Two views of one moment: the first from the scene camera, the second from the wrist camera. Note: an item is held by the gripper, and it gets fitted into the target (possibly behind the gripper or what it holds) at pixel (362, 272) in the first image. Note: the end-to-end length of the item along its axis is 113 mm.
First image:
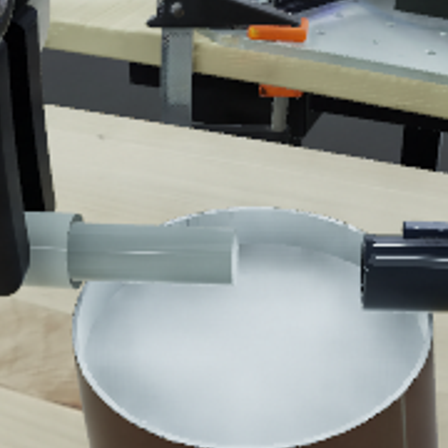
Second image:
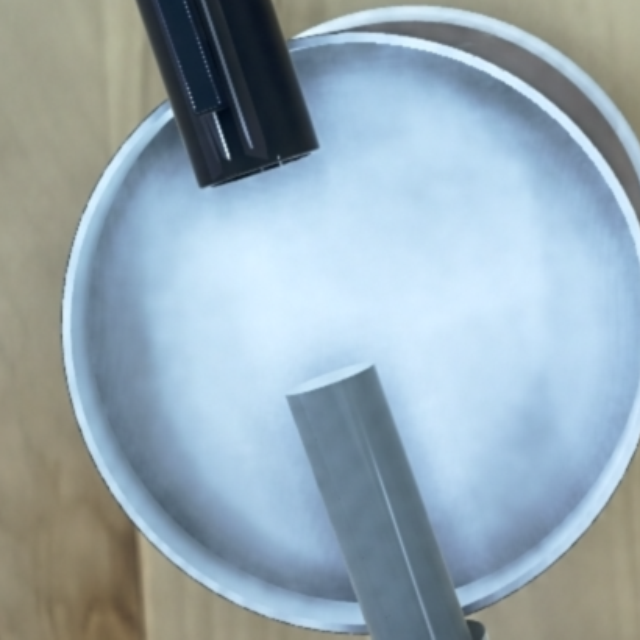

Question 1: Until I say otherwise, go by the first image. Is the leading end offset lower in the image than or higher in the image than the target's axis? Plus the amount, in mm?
higher, 1.8 mm
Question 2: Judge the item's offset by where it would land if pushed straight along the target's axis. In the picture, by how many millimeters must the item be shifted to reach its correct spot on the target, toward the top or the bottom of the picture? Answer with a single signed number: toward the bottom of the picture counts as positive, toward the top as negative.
+1.8 mm
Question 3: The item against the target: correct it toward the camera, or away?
away
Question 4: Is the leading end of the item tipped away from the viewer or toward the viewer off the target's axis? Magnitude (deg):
away, 1 degree
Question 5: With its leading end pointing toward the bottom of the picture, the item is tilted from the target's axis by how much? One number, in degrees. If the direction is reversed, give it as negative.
0
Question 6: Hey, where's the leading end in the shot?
[235, 257]
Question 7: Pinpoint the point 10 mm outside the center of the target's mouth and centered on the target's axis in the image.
[301, 270]
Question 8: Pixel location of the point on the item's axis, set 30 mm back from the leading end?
[58, 250]
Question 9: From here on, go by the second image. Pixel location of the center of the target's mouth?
[260, 170]
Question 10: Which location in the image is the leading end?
[329, 378]
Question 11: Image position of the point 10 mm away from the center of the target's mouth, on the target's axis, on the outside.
[293, 268]
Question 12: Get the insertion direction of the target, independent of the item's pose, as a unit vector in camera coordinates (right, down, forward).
[-0.32, -0.95, 0.01]
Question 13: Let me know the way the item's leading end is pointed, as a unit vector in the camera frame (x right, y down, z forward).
[-0.33, -0.94, 0.03]
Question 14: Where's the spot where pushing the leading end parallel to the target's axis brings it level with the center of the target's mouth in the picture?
[259, 169]
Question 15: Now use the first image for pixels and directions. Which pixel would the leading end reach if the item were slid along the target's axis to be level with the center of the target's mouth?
[363, 261]
